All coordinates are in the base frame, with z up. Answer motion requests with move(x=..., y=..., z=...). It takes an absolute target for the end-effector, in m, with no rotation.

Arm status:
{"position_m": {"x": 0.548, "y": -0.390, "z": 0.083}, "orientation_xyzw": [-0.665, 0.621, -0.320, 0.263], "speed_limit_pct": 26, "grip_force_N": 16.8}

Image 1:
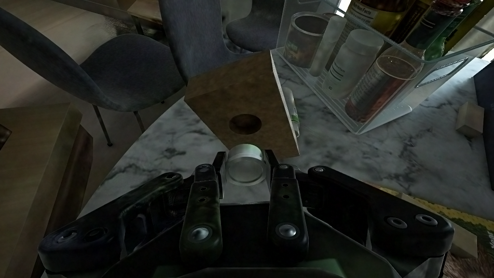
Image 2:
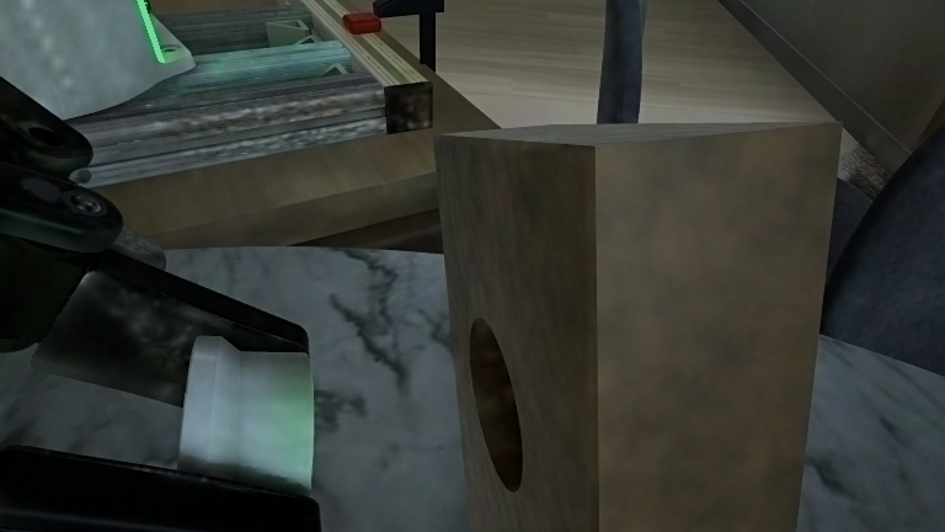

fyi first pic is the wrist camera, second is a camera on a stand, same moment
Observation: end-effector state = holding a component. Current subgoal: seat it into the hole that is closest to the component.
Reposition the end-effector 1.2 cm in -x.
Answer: move(x=0.536, y=-0.390, z=0.083)
